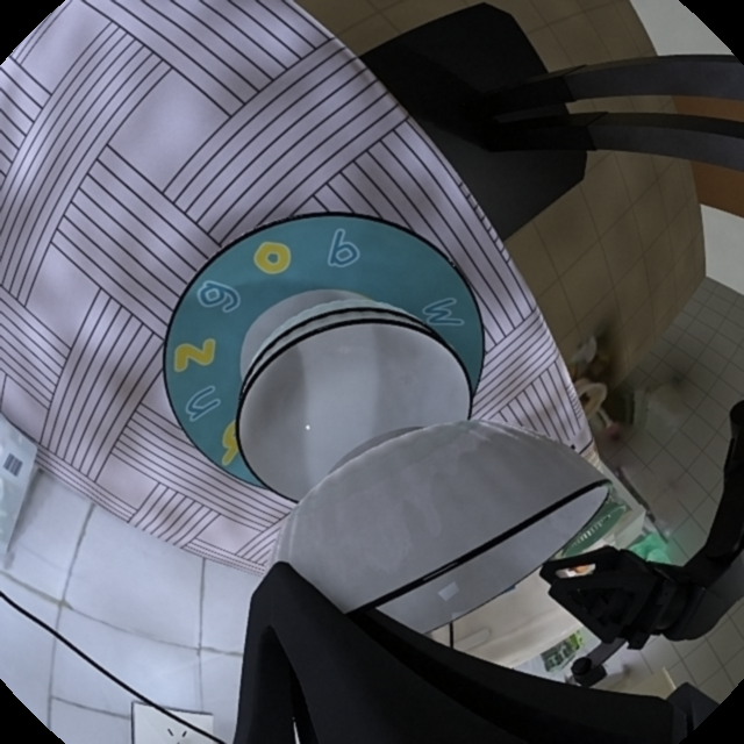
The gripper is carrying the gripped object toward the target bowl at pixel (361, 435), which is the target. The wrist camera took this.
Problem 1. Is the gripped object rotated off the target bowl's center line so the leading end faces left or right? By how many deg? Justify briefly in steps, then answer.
Leading end at (389, 478)
50 mm back along its center line: (450, 591)
If it were straight, that would be at (433, 594)
The difference has a component of 16.8 px right
At about 3.25 px/mm, that's 16.8 / 3.25 = 5.2 mm
Its tail end leans asin(5.2 / 50) = 6° that way, so its leading end points left
Answer: left, 6°
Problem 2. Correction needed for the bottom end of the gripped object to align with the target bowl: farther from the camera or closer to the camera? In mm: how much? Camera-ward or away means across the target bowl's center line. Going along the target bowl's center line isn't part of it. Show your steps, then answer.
Leading end at (389, 478), target bowl at (361, 435)
Gap along the axis ≈ 34.5 mm
Pushed straight in, it lands at (368, 423)
Its miss has a component of 9.3 px closer to the camera
Scale that way ≈ 1.56 px/mm
Offset = 9.3 / 1.56 = 6.0 mm
Answer: farther, 6.0 mm
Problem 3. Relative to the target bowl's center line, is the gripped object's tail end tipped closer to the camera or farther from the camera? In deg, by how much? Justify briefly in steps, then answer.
Leading end at (389, 478)
50 mm back along its center line: (450, 591)
If it were straight, that would be at (433, 594)
The difference has a component of 4.8 px farther from the camera
At about 0.84 px/mm, that's 4.8 / 0.84 = 5.7 mm
Its tail end leans asin(5.7 / 50) = 7° that way, so its leading end points closer to the camera
Answer: farther, 7°
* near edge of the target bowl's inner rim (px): (324, 331)
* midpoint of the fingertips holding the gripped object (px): (282, 582)
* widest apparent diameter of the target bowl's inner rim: 235 px
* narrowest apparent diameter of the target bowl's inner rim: 178 px
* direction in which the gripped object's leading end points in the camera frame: [-0.36, -0.56, 0.75]
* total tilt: 9°
